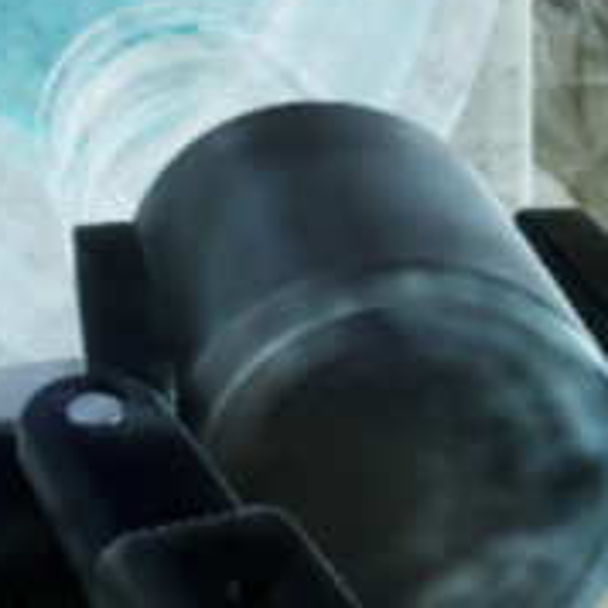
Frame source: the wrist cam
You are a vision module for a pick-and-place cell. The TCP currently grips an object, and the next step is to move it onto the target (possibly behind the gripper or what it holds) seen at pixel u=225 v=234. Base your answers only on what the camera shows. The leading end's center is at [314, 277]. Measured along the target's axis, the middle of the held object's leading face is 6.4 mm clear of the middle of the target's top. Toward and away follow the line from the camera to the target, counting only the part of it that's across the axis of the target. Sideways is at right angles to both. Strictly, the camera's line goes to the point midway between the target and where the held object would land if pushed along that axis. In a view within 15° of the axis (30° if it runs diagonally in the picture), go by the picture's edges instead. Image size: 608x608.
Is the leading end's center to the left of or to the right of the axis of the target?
right
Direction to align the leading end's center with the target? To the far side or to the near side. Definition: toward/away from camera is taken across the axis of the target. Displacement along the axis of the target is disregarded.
near side
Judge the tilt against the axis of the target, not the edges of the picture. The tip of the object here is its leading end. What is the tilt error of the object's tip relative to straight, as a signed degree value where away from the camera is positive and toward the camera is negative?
-5°
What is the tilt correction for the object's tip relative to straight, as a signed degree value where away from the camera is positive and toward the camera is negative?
+5°
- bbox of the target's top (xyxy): [74, 88, 374, 379]
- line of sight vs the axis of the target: 19 degrees
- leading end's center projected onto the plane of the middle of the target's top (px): [303, 258]
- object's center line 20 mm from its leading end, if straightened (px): [351, 346]
